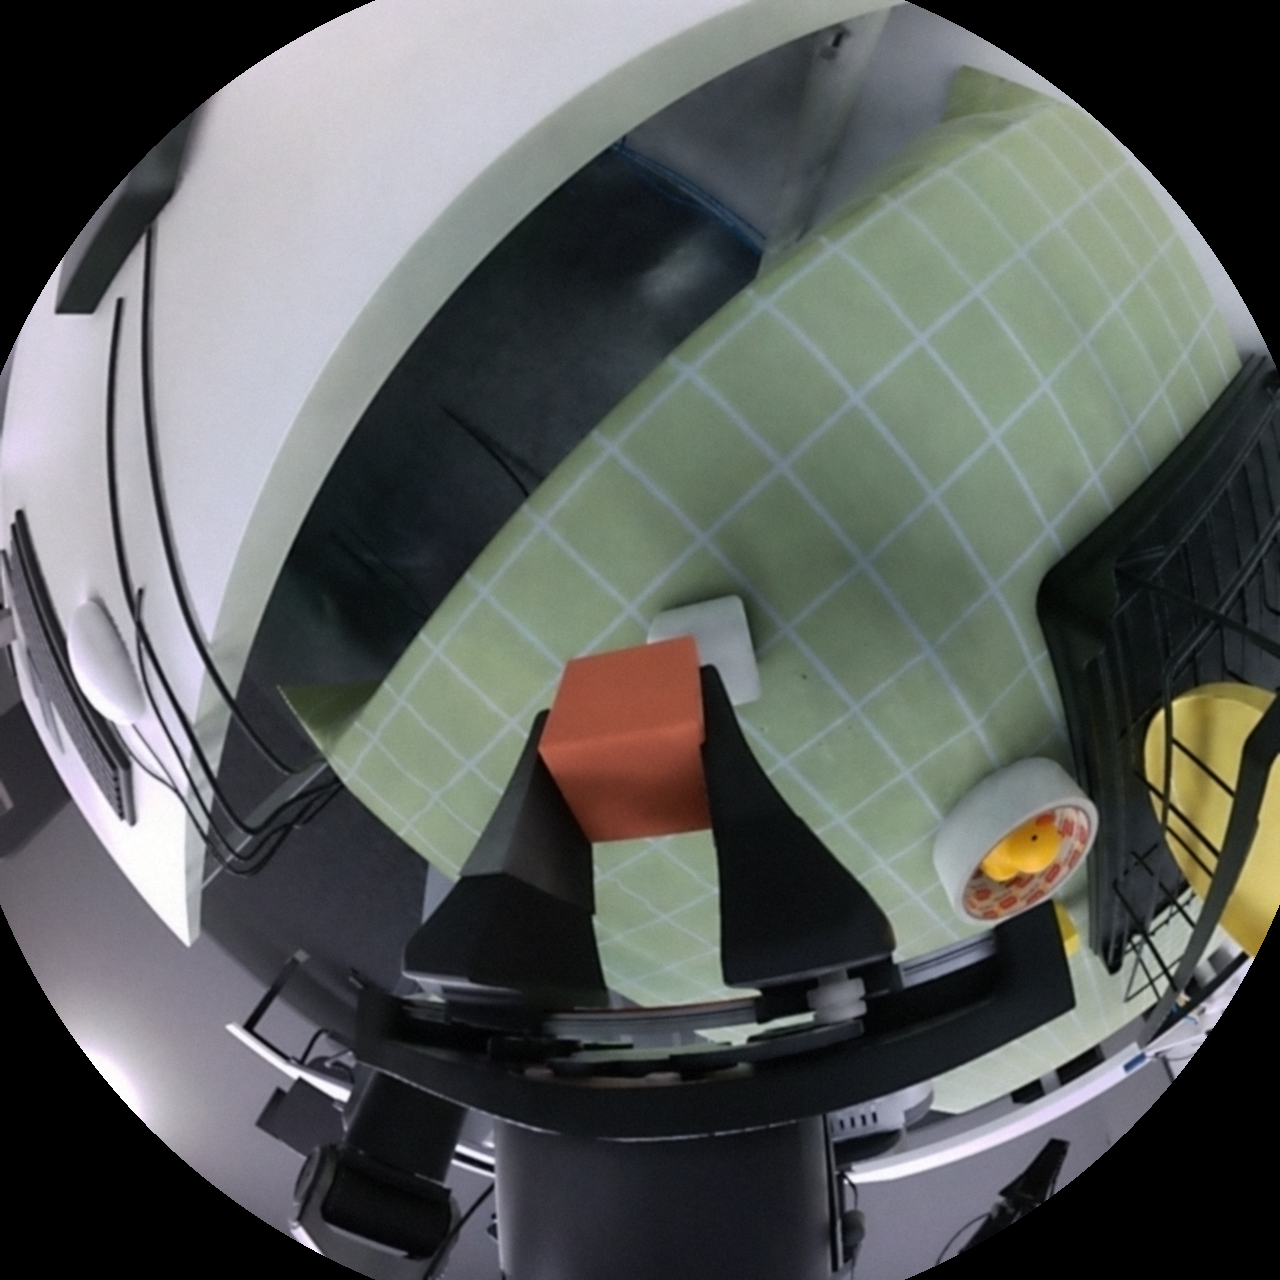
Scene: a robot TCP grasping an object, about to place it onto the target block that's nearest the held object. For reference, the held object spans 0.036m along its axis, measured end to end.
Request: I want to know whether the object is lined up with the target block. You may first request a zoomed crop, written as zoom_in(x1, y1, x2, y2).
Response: zoom_in(480, 560, 850, 930)
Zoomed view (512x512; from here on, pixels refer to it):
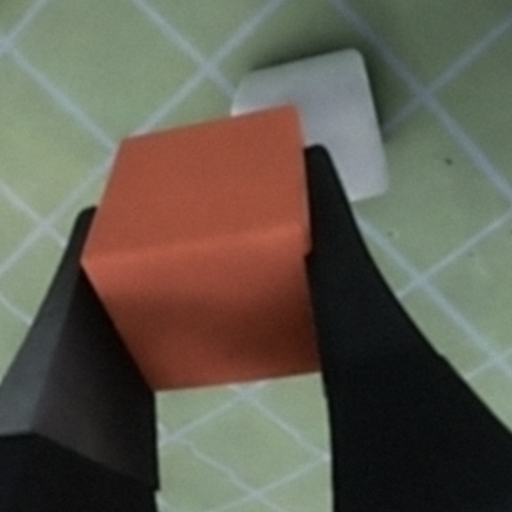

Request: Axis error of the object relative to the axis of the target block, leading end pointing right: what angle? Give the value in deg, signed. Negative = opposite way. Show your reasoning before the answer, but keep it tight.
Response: Leading end at [229, 191]
30 mm back along its center line: [221, 298]
If it were straight, that would be at [205, 274]
The difference has a component of 17.8 px right
At about 6.04 px/mm, that's 17.8 / 6.04 = 2.9 mm
Its rear end leans asin(2.9 / 30) = 6° that way, so its leading end points left
Answer: -6

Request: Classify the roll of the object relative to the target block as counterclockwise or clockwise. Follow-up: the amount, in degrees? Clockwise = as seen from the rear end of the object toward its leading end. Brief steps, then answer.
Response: Across its leading end, its midline runs from [147, 205] to [314, 175]
Matched to the target block, that would run from [148, 207] to [314, 172]
So it's rolled about 2° clockwise
Answer: clockwise, 2°

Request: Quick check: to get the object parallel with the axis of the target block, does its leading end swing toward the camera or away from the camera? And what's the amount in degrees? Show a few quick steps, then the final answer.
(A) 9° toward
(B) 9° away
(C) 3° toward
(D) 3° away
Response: If it were straight, the object would be seen about 28° from end-on
It's seen about 37° from end-on
Its rear end leans 37 - 28 = 9° away from the camera, so its leading end points toward the camera
Answer: B

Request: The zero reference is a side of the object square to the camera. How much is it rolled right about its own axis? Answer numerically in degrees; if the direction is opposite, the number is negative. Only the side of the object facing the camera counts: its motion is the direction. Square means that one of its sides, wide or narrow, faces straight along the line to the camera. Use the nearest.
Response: -18

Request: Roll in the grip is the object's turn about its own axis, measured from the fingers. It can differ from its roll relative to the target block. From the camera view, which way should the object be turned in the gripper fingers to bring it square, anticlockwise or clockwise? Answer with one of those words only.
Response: anticlockwise

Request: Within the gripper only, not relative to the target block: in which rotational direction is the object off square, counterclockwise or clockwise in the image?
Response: Clockwise

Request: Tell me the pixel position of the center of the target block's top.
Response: [311, 152]

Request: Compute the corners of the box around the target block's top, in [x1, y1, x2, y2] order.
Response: [229, 77, 388, 220]

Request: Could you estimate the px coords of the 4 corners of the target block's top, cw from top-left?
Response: [229, 107], [363, 77], [388, 195], [262, 220]

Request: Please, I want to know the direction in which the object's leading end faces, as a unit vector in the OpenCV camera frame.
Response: [0.05, -0.50, 0.86]

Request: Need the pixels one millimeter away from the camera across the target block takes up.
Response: 3.8

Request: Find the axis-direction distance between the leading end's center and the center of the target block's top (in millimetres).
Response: 28.4 mm

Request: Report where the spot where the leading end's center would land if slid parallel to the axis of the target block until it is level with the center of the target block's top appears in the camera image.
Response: [244, 137]
